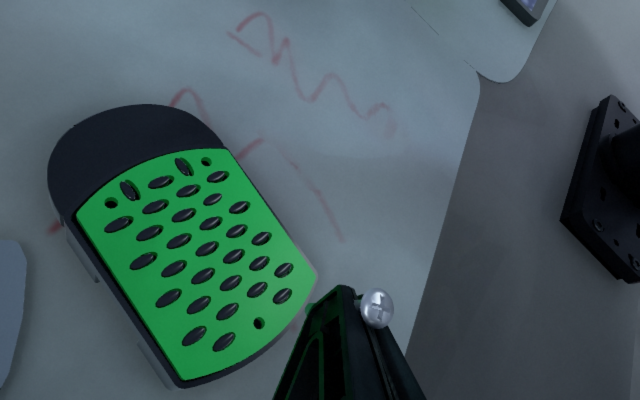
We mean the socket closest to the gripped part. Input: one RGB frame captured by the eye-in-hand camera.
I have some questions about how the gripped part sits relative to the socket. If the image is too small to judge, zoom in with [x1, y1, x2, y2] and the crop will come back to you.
[180, 180, 400, 400]
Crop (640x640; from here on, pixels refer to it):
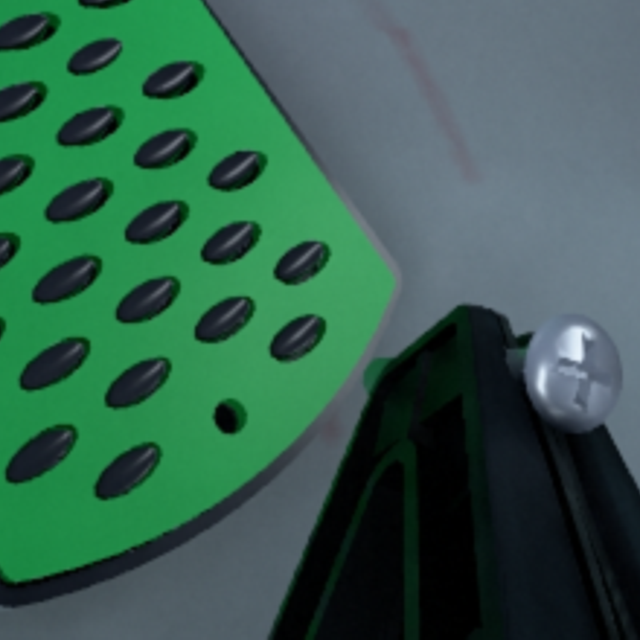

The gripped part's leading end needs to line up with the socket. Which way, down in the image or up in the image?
up

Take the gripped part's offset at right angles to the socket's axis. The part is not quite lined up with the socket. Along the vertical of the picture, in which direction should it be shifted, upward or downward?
Upward

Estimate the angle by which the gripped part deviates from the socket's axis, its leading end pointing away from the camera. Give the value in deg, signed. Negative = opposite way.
+4

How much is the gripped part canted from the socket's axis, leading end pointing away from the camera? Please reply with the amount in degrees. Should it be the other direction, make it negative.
+4

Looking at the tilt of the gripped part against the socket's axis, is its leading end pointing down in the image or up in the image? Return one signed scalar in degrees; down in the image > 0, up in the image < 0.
-9

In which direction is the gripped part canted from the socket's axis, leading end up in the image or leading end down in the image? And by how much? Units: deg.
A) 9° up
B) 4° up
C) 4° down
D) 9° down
A

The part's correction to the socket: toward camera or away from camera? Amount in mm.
Away from camera, 4 mm.

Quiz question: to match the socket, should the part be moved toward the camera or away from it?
Away from it
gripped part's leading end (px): [381, 379]
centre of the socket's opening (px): [230, 416]
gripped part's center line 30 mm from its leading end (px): [578, 372]
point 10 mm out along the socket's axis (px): [259, 402]
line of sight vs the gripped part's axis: 26°
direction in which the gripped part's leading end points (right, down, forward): [-0.46, 0.24, 0.85]
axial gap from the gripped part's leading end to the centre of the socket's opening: 47 mm
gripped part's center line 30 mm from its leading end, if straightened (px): [570, 295]
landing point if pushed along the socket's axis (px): [211, 454]
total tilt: 10°
